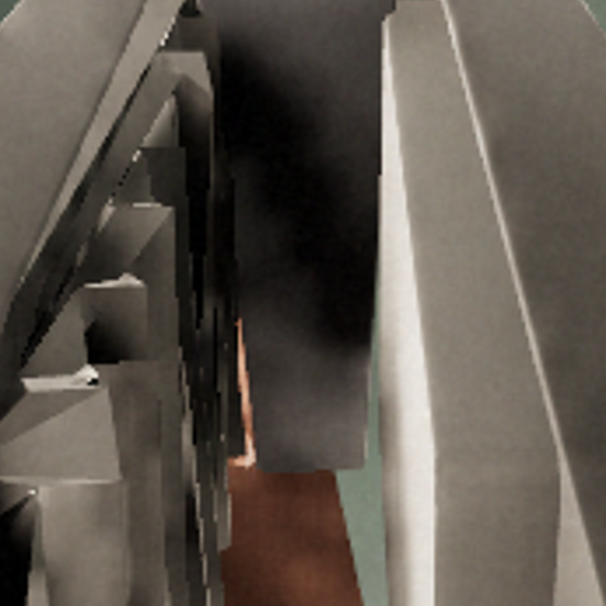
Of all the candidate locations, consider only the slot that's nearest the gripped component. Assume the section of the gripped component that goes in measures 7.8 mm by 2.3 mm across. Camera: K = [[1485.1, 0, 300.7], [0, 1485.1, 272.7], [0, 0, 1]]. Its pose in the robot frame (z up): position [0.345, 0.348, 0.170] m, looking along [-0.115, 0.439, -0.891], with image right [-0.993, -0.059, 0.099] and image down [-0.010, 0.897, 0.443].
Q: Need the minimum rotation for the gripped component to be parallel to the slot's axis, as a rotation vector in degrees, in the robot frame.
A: [13, -2, -14]
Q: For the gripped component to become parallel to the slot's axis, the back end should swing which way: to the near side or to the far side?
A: Far side
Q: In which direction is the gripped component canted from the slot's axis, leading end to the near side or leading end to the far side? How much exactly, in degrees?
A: Far side, 16.3°
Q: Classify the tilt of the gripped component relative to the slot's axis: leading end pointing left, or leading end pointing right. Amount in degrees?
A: Right, 11.5°
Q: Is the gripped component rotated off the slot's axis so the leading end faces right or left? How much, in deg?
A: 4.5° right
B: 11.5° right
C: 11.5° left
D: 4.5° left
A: B
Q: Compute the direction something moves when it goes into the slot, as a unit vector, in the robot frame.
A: [0.15, 0.99, 0.00]
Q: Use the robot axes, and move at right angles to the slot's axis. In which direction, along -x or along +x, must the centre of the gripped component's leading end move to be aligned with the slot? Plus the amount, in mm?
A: +x, 8.2 mm
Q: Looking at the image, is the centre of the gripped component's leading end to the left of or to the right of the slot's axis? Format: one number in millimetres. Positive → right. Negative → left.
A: +8.6
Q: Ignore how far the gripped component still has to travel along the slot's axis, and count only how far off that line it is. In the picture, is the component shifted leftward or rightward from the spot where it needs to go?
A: It's shifted rightward.
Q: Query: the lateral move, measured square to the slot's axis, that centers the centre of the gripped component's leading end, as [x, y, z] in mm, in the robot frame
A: [8.2, -1.3, -2.6]
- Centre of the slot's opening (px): [179, 439]
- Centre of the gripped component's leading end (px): [310, 458]
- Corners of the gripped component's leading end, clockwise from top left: [256, 445], [365, 444], [366, 470], [255, 472]
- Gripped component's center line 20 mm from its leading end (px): [306, 214]
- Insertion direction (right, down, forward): [-0.21, 0.88, 0.42]
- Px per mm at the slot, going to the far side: 8.1
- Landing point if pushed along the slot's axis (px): [305, 477]
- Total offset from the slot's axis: 8.7 mm
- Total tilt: 19.8°
